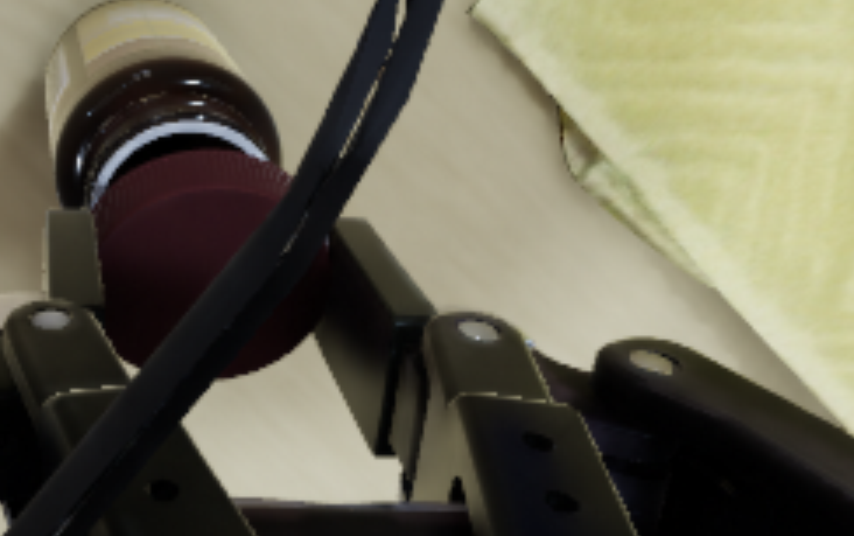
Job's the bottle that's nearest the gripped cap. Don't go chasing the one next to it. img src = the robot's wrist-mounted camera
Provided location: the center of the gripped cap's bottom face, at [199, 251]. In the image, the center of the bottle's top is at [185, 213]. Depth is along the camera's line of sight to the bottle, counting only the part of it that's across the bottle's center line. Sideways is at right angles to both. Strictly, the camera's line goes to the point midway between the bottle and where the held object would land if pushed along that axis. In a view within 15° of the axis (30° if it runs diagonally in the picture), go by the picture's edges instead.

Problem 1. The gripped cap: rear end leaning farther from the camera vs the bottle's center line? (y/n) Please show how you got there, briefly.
Leading end at [199, 251]
10 mm back along its center line: [207, 289]
If it were straight, that would be at [210, 279]
The difference has a component of 9.7 px farther from the camera
At about 5.51 px/mm, that's 9.7 / 5.51 = 1.8 mm
Its rear end leans asin(1.8 / 10) = 10° that way, so its leading end points closer to the camera
Answer: yes
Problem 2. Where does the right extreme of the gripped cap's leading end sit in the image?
[319, 215]
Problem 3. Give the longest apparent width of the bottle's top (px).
193 px
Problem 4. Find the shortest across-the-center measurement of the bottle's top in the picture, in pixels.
174 px
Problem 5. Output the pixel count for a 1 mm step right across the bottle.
5.5
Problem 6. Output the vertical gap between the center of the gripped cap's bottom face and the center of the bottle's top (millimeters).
15.3 mm
